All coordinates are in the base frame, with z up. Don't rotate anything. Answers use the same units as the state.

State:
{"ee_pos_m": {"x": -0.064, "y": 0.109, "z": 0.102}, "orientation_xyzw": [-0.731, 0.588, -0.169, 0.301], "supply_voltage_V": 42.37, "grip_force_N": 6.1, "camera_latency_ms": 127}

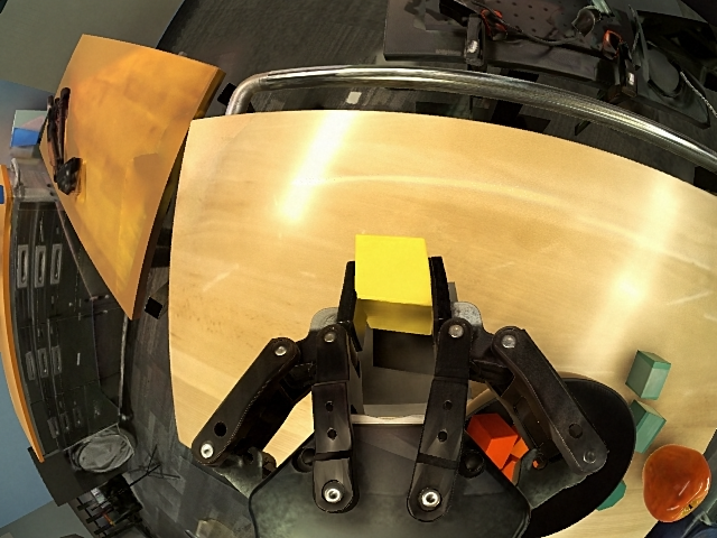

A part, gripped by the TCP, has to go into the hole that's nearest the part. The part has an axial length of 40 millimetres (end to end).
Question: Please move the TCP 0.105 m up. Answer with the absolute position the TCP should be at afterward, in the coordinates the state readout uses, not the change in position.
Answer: {"x": -0.064, "y": 0.109, "z": 0.207}
